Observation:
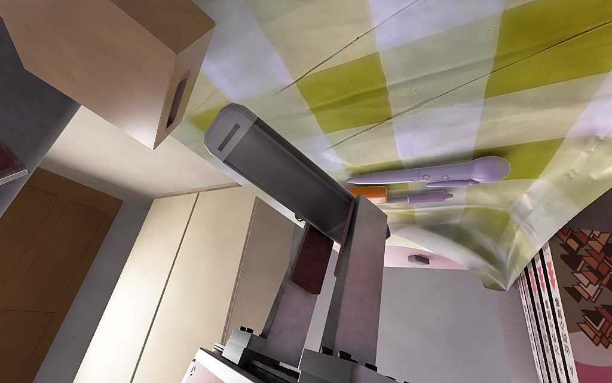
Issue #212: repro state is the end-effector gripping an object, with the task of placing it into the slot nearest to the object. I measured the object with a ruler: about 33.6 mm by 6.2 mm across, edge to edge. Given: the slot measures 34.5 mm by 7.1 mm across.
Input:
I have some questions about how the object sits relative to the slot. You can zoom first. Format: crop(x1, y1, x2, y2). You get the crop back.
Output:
crop(130, 20, 370, 260)
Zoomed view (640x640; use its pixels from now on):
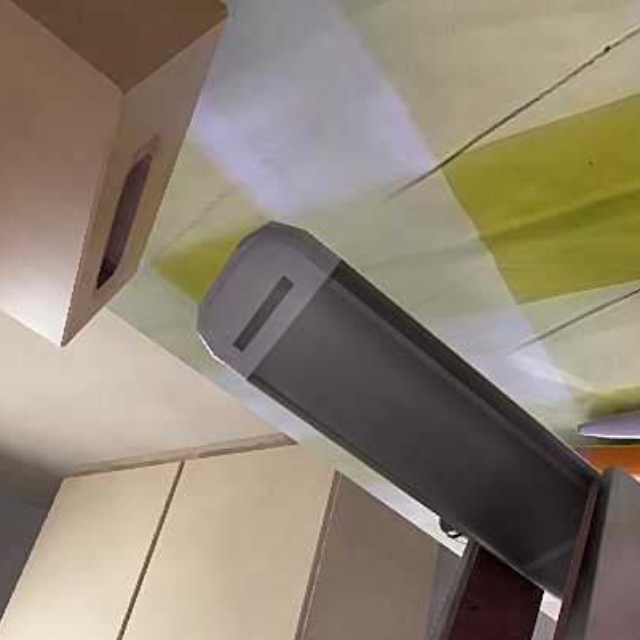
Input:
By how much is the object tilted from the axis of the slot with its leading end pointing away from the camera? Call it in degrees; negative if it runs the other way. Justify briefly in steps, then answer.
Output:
Leading end at [221, 271]
50 mm back along its center line: [439, 437]
If it were straight, that would be at [441, 434]
The difference has a component of 0.2 px away from the camera
At about 1.48 px/mm, that's 0.2 / 1.48 = 0.1 mm
Its tail end leans asin(0.1 / 50) = 0° that way
So: 0
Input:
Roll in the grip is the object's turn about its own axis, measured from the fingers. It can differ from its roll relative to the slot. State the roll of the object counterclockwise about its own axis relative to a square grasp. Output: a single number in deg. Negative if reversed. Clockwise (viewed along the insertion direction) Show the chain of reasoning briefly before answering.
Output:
Across its leading end, its midline runs from [192, 316] to [255, 220]
Square in the fingers, that would run from [201, 307] to [246, 229]
So it's rolled about 14° clockwise
So: -14
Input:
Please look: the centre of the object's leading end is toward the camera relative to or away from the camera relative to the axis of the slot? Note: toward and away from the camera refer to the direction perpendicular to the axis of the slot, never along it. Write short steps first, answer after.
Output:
Leading end at [221, 271], slot at [121, 227]
Gap along the axis ≈ 15.3 mm
Pushed straight in, it lands at [140, 210]
Its miss has a component of 4.7 px away from the camera
Scale that way ≈ 1.52 px/mm
Offset = 4.7 / 1.52 = 3.1 mm
So: away
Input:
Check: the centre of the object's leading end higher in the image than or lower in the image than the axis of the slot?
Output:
higher
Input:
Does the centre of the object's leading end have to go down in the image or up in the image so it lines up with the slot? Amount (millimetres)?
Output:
down, 4.1 mm
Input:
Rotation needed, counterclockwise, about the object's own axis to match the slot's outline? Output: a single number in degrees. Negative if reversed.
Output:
15
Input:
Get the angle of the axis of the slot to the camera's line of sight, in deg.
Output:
78°
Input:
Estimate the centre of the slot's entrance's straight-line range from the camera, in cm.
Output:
12.4 cm
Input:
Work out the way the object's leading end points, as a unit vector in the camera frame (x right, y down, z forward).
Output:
[-0.74, -0.57, -0.35]
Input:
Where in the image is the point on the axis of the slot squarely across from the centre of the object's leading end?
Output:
[206, 289]
